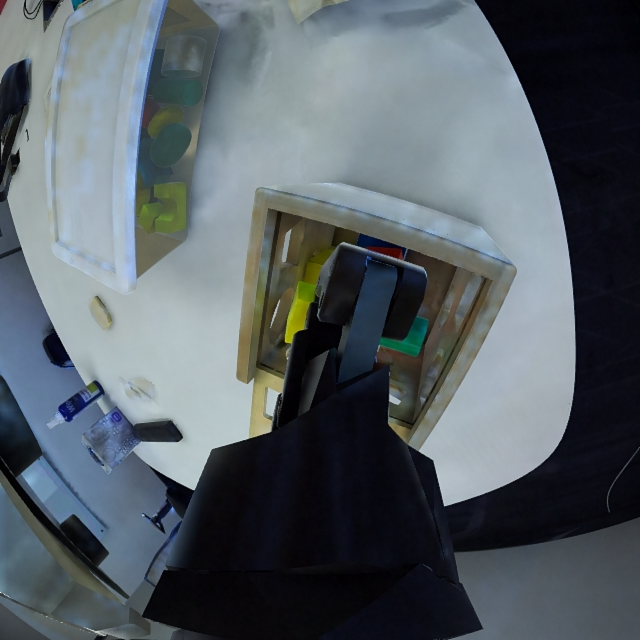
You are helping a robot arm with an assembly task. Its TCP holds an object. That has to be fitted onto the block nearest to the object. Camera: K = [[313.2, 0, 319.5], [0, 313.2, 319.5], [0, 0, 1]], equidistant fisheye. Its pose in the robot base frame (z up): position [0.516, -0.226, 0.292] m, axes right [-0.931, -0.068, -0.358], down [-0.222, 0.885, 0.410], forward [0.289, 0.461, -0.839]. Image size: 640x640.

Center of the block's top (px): (320, 281)
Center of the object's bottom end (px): (314, 306)
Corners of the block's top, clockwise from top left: (307, 260), (341, 271), (333, 303), (301, 292)
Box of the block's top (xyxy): [301, 260, 341, 303]
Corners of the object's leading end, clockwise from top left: (298, 280), (342, 292), (328, 330), (287, 320)
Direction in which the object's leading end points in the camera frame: [-0.04, -0.46, 0.89]
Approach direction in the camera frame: [0.36, -0.41, 0.84]
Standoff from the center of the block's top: 47 mm
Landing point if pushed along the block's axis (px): (336, 284)
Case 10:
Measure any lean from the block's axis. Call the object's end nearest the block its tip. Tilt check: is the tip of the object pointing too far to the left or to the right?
left
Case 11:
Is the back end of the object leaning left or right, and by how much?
Right, 23°
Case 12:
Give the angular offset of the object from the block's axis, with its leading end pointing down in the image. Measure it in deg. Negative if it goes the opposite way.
-1
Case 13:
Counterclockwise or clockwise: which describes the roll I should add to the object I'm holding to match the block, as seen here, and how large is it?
Counterclockwise, 6°.
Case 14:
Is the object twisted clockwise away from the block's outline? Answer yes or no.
Yes
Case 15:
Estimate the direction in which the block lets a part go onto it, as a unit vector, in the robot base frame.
[0.00, 0.00, -1.00]
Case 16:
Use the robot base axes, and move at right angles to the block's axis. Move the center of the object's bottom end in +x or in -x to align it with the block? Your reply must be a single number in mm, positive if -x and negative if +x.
-13
